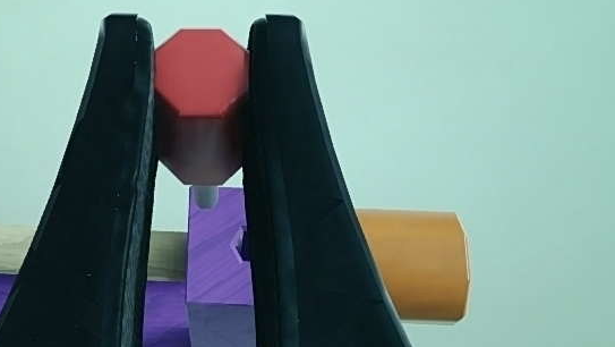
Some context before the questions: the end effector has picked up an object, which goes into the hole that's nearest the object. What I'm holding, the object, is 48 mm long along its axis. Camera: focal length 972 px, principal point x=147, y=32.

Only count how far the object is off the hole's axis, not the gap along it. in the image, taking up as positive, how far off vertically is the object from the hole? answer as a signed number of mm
+2.3 mm

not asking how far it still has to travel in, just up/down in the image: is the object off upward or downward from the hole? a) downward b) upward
b

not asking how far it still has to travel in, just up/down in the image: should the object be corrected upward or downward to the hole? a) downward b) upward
a

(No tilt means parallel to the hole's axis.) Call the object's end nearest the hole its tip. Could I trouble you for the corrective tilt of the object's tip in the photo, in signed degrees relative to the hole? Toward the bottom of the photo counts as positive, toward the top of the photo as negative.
-5°

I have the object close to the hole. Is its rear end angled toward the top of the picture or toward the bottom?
Top

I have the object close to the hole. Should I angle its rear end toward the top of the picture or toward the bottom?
Bottom

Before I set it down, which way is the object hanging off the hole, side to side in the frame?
Left

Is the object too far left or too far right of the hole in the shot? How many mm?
Left, 8.3 mm
